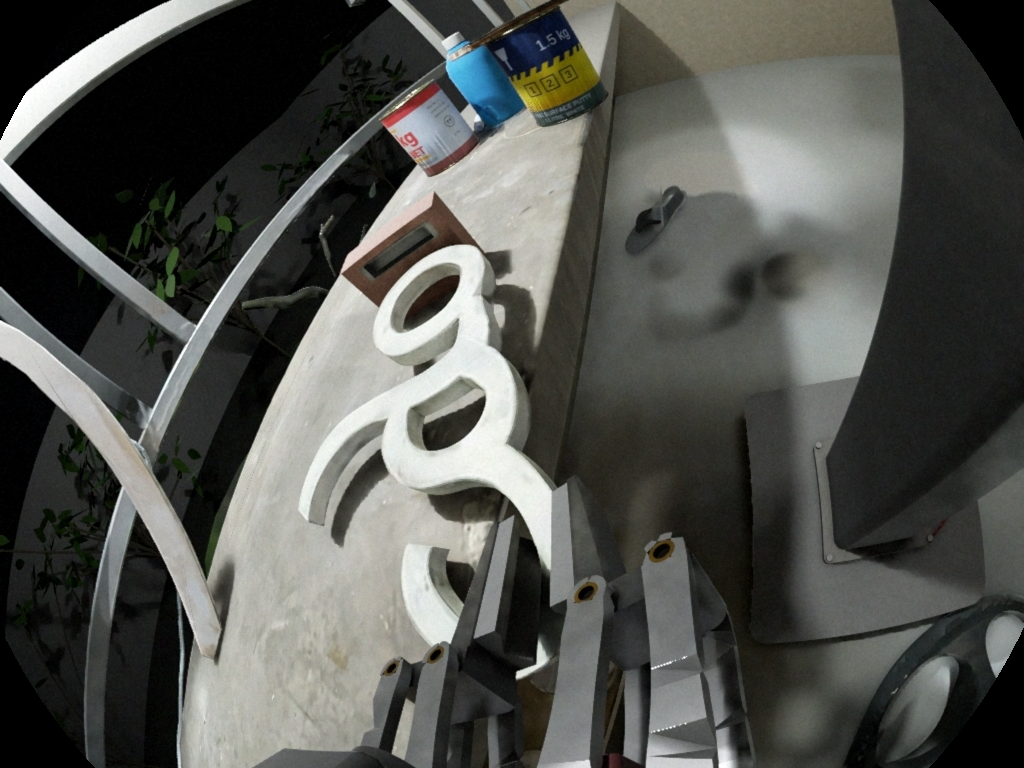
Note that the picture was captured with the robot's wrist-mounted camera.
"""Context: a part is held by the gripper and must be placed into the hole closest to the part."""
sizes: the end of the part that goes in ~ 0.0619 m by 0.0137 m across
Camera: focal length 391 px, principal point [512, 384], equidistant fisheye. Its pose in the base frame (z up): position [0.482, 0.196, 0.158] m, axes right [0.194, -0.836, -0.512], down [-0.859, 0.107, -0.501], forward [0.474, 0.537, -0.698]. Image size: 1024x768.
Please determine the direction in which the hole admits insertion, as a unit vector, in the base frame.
[0.94, 0.34, 0.00]
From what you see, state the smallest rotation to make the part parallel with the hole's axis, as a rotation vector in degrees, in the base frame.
[-2, 5, -9]
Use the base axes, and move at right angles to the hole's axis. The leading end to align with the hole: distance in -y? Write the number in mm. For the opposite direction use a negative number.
-7
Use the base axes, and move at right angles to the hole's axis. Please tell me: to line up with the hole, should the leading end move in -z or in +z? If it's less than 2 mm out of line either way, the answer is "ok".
+z
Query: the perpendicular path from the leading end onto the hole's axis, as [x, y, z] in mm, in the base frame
[-2.5, 6.9, 20.0]
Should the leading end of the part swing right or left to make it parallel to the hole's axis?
right
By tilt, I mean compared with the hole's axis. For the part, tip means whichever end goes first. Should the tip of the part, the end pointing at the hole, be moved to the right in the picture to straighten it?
Yes
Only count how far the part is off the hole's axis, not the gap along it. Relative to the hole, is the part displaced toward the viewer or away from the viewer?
Away from the viewer
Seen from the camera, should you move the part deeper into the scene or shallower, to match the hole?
Shallower
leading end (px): [419, 270]
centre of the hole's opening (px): [397, 252]
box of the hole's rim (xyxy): [362, 223, 434, 278]
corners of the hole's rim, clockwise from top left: [362, 267], [422, 223], [434, 237], [375, 278]
